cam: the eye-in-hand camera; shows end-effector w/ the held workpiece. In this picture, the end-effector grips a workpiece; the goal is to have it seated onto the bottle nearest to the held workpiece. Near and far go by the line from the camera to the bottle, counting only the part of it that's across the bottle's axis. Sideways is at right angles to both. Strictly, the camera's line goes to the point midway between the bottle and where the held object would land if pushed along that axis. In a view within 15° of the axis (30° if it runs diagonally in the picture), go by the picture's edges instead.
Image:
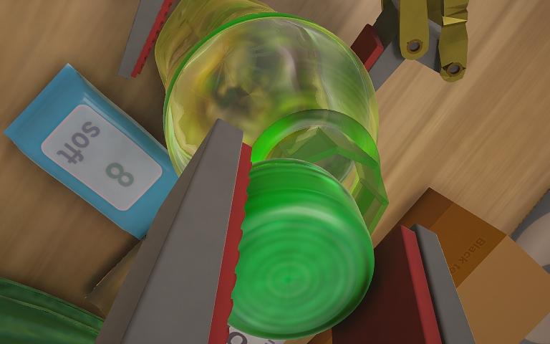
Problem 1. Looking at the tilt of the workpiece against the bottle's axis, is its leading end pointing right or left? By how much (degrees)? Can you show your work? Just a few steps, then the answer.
Leading end at (279, 223)
10 mm back along its center line: (284, 254)
If it were straight, that would be at (292, 249)
The difference has a component of 9.1 px left
At about 5.74 px/mm, that's 9.1 / 5.74 = 1.6 mm
Its back end leans asin(1.6 / 10) = 9° that way, so its leading end points right
So: 9° right
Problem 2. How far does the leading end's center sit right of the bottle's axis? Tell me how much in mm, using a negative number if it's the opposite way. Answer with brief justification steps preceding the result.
Leading end at (279, 223), bottle at (331, 205)
Gap along the axis ≈ 3.0 mm
Pushed straight on, it lands at (276, 217)
Its miss has a component of 53.2 px left
Scale that way ≈ 5.05 px/mm
Offset = 53.2 / 5.05 = 10.5 mm
So: -10.5
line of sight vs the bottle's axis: 30°
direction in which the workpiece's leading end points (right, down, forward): [-0.07, -0.44, 0.89]
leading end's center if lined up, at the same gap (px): (336, 211)
